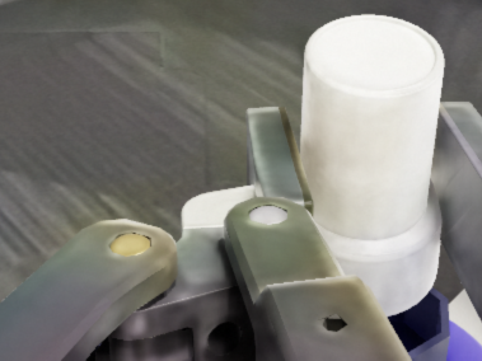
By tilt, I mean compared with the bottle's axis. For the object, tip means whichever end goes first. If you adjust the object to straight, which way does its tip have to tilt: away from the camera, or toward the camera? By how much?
Toward the camera, 7 degrees
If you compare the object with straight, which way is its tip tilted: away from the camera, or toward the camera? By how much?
Away from the camera, 7 degrees
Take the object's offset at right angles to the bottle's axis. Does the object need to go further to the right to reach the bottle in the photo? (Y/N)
Y
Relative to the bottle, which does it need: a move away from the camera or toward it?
toward
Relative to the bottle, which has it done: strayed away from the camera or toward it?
away
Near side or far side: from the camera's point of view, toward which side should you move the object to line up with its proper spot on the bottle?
Near side
